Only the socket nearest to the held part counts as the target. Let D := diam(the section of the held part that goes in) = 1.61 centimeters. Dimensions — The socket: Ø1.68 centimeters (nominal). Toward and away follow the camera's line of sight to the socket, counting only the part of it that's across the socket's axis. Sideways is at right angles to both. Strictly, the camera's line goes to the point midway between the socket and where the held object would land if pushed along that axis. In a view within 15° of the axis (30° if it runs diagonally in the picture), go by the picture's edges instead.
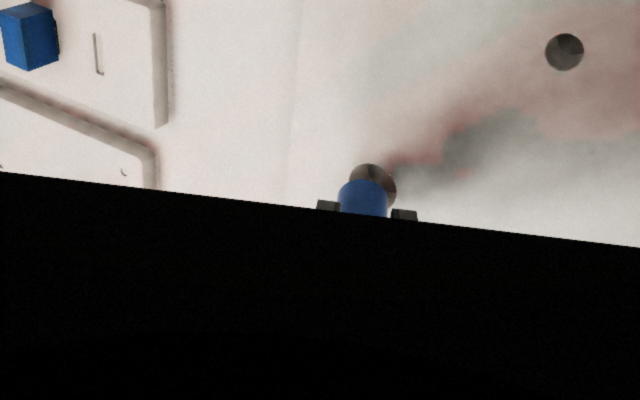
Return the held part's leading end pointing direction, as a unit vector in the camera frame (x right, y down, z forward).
[0.11, -0.64, 0.76]

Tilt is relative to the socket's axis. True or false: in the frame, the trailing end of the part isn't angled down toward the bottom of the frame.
False

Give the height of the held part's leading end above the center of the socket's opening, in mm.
7.0 mm

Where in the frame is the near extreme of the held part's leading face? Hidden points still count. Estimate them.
(377, 182)

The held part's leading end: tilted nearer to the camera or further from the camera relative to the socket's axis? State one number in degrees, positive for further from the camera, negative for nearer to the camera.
6

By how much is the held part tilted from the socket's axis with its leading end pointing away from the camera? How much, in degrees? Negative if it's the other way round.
6

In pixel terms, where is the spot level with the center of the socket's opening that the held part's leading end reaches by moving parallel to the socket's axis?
(372, 188)

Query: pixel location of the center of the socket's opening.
(372, 187)

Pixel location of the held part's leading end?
(362, 198)

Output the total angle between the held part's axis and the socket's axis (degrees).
25 deg
